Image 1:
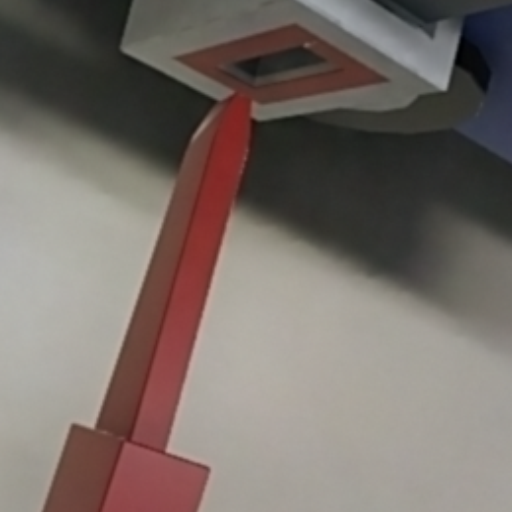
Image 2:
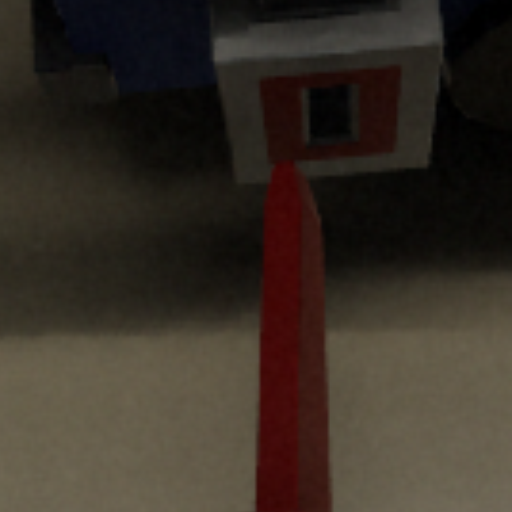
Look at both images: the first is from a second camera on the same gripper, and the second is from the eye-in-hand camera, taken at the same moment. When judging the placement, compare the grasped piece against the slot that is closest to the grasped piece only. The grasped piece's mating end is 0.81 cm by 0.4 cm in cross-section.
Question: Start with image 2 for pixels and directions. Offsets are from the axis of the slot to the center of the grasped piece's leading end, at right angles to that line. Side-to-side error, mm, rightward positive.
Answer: -4.6 mm
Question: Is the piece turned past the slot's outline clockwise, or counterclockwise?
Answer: counterclockwise
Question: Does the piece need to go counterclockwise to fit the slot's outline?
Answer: No
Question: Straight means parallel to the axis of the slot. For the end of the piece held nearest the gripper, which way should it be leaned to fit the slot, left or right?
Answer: right
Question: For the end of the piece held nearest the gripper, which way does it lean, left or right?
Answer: left
